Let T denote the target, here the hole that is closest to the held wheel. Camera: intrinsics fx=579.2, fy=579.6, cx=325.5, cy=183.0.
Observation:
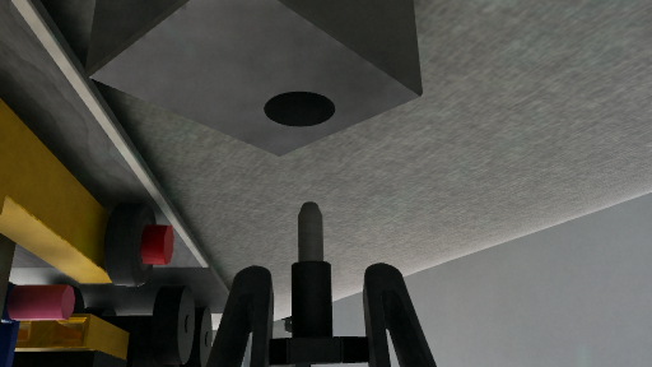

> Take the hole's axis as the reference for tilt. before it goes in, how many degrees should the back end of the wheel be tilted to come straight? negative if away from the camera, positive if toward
+6°

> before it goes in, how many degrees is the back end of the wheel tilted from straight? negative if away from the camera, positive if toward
-6°

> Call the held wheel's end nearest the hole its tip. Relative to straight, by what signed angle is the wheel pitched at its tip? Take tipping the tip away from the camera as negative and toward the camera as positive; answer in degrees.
+6°

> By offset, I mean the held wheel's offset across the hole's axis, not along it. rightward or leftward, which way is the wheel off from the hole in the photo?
rightward

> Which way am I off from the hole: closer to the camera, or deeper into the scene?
Deeper into the scene.

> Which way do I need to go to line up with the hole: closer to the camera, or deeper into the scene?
Closer to the camera.

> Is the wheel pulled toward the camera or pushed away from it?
pushed
